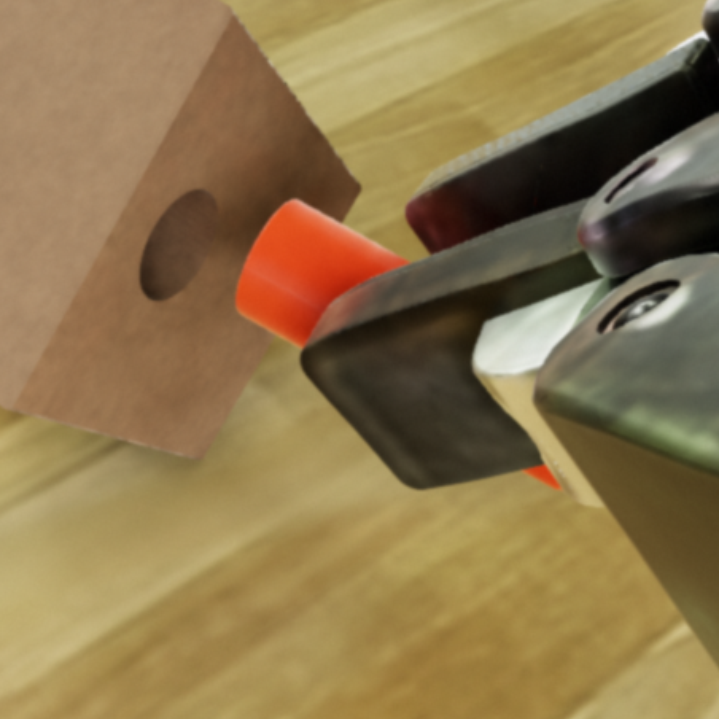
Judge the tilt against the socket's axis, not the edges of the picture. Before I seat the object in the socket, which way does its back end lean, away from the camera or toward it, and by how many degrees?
Away from the camera, by 8 degrees.
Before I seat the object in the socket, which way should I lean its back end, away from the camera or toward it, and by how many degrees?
Toward the camera, by 8 degrees.
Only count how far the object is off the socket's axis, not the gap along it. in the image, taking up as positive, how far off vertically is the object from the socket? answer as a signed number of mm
+4.3 mm
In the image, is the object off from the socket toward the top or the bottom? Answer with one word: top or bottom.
top
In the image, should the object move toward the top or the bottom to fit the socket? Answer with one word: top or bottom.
bottom
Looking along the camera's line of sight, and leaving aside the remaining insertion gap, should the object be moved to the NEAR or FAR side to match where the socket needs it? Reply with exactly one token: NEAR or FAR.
FAR
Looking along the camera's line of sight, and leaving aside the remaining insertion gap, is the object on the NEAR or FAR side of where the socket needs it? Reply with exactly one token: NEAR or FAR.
NEAR
